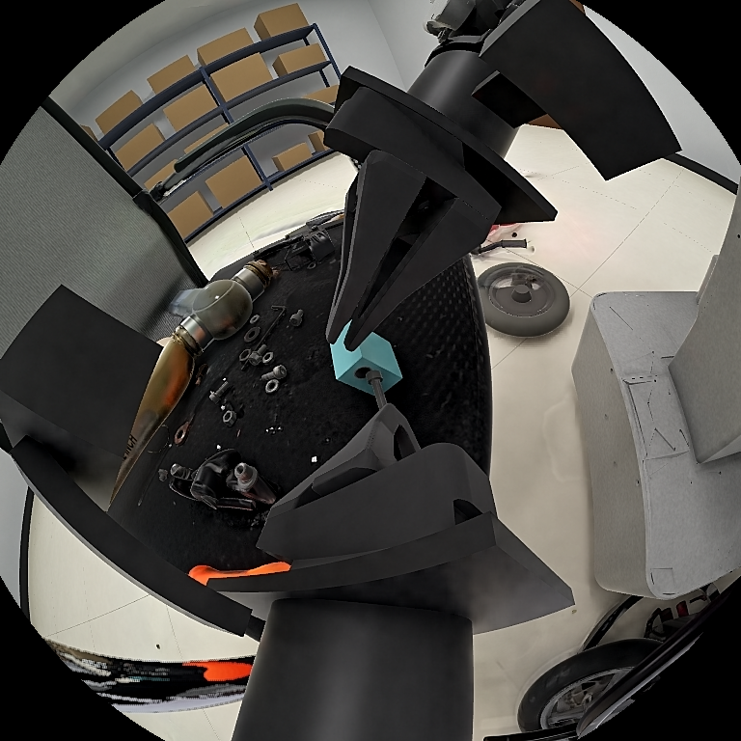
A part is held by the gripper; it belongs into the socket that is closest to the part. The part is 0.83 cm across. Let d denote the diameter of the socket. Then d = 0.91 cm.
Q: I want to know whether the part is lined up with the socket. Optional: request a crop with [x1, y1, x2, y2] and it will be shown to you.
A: [330, 330, 430, 430]
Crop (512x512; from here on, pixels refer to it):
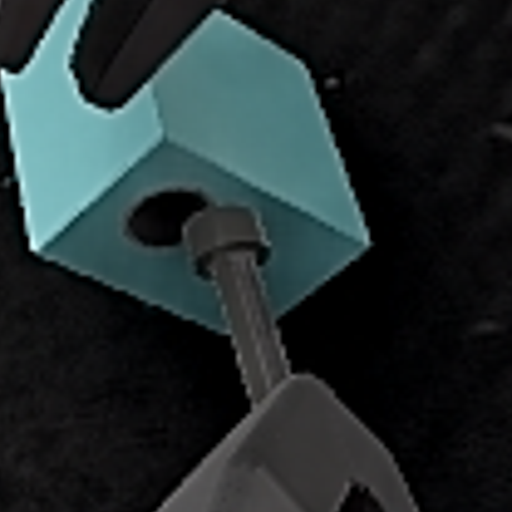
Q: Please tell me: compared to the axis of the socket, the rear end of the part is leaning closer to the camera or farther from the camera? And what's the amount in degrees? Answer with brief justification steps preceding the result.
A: Leading end at (219, 220)
10 mm back along its center line: (243, 301)
If it were straight, that would be at (240, 293)
The difference has a component of 9.2 px farther from the camera
At about 5.79 px/mm, that's 9.2 / 5.79 = 1.6 mm
Its rear end leans asin(1.6 / 10) = 9° that way, so its leading end points closer to the camera
=> Farther, 9°
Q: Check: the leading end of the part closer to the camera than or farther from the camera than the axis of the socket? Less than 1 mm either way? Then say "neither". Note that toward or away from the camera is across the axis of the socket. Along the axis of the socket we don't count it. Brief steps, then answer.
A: Leading end at (219, 220), socket at (169, 218)
Gap along the axis ≈ 2.3 mm
Pushed straight in, it lands at (214, 204)
Its miss has a component of 1.8 px closer to the camera
Scale that way ≈ 6.01 px/mm
Offset = 1.8 / 6.01 = 0.3 mm
=> neither
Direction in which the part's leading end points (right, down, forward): [-0.24, -0.82, 0.51]
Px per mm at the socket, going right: 9.3
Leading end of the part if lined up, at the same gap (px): (173, 234)
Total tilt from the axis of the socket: 9°
